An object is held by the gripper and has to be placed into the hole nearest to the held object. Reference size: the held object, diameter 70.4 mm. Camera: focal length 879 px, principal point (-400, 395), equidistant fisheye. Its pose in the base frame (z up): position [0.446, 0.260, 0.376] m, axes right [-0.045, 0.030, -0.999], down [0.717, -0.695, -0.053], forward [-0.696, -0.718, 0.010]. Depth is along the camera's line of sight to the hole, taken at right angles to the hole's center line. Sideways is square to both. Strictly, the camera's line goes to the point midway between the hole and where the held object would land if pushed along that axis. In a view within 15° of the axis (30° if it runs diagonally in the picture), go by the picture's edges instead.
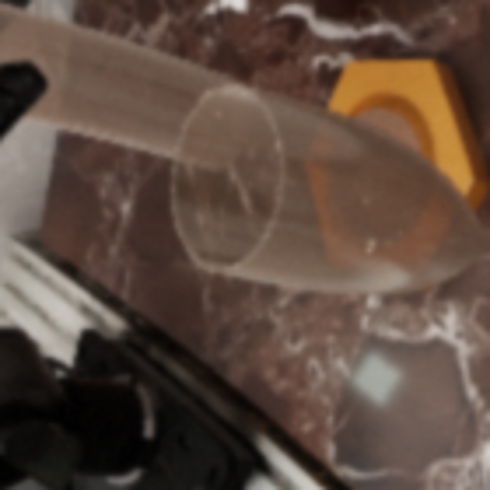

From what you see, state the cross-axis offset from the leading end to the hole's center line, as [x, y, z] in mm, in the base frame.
[-3.8, 6.2, 0.0]
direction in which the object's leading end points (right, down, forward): [0.99, 0.13, -0.01]
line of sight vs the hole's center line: 42 degrees
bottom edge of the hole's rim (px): (366, 241)
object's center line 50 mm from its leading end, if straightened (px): (307, 161)

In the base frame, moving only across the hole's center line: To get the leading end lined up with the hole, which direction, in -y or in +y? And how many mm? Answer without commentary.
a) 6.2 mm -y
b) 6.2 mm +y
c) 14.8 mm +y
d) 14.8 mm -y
b
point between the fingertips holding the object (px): (27, 29)
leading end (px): (373, 180)
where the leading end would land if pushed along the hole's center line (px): (380, 182)
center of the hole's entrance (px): (381, 167)
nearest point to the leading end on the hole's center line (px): (374, 165)
